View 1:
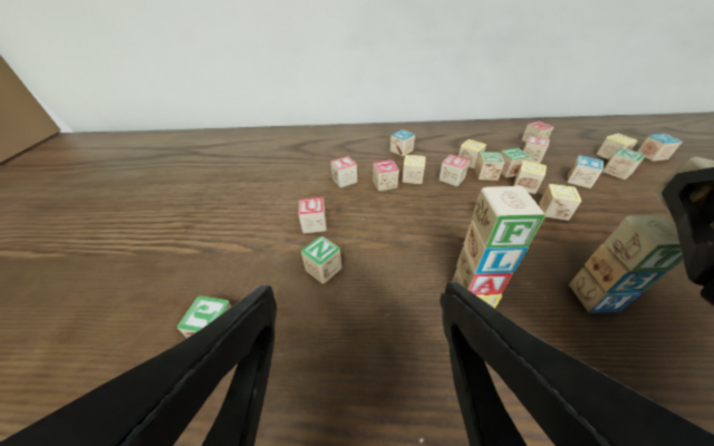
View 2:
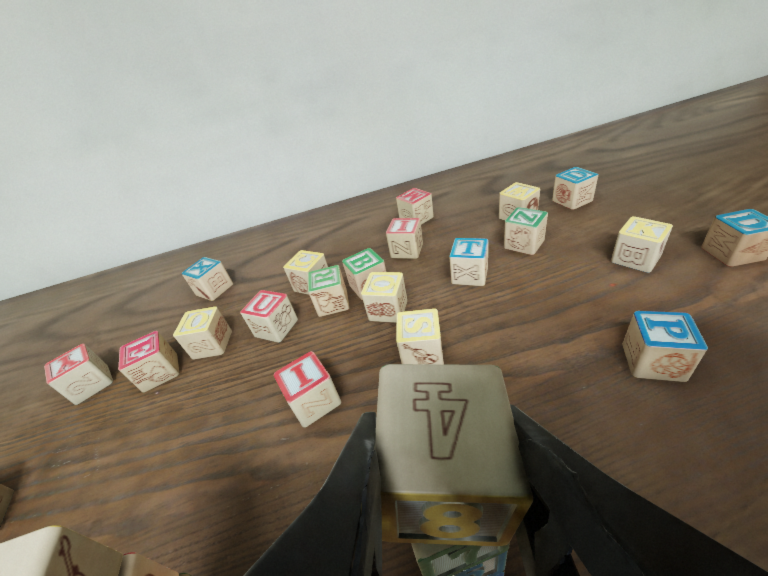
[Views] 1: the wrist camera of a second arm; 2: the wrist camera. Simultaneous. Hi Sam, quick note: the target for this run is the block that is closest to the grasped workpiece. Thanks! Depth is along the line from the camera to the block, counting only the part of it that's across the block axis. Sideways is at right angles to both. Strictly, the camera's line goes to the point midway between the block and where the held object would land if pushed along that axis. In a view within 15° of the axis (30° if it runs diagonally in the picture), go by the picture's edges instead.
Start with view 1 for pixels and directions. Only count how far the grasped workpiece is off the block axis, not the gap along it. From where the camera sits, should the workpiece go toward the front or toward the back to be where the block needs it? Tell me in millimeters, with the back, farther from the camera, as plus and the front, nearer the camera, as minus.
+4.7 mm
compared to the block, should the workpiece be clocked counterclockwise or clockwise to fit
counterclockwise
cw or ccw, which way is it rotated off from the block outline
cw
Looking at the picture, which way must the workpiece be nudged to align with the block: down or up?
Up
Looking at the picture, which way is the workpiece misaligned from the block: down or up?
Down
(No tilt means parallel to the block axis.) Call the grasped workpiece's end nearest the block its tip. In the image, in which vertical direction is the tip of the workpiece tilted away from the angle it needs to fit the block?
Up
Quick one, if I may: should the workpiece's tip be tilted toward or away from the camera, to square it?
Away
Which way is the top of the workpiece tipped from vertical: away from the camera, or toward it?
away
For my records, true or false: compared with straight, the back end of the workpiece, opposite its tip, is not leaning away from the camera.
False
